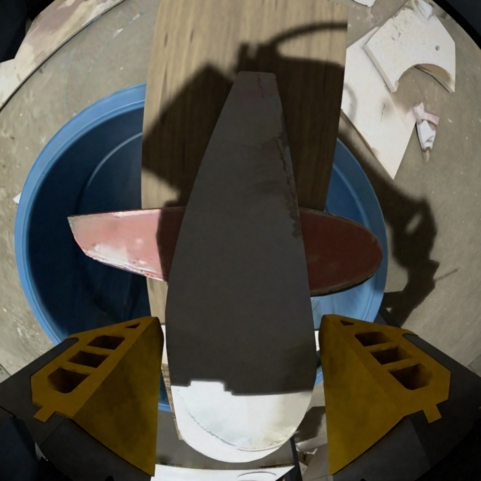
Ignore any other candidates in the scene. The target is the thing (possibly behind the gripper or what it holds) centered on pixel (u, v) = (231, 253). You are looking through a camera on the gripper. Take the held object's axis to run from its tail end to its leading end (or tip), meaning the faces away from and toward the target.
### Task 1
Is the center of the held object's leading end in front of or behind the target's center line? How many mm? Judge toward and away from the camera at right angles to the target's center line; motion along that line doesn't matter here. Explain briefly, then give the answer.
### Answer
Leading end at [244, 318], target at [231, 253]
Gap along the axis ≈ 46.3 mm
Pushed straight on, it lands at [239, 262]
Its miss has a component of 9.4 px away from the viewer
Scale that way ≈ 1.61 px/mm
Offset = 9.4 / 1.61 = 5.8 mm
So: 5.8 mm behind

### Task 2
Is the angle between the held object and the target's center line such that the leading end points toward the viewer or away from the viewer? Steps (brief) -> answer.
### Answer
If it were straight, the held object would be seen about 42° from end-on
It's seen about 24° from end-on
Its tail end leans 42 - 24 = 18° toward the viewer, so its leading end points away from the viewer
So: away

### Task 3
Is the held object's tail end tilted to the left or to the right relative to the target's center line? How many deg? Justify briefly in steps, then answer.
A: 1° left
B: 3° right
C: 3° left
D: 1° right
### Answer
Leading end at [244, 318]
10 mm back along its center line: [244, 329]
If it were straight, that would be at [246, 336]
The difference has a component of 1.3 px to the left
At about 2.78 px/mm, that's 1.3 / 2.78 = 0.5 mm
Its tail end leans asin(0.5 / 10) = 3° that way, so its leading end points to the right
So: C
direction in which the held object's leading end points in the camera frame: [0.01, -0.10, 0.99]
